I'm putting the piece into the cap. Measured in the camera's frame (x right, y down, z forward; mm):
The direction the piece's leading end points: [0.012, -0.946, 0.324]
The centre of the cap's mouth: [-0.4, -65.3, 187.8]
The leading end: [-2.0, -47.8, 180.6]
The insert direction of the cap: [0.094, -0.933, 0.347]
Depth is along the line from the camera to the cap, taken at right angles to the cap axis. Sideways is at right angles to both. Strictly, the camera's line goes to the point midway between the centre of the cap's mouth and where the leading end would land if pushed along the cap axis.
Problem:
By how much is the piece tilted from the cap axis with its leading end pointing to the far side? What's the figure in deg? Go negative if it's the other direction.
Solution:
-1

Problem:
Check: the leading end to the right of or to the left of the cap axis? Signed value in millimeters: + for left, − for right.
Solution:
-0.1

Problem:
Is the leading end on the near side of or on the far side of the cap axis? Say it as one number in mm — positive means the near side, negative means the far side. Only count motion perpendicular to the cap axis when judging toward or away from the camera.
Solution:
0.6

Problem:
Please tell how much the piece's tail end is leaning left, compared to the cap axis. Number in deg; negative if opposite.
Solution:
-5
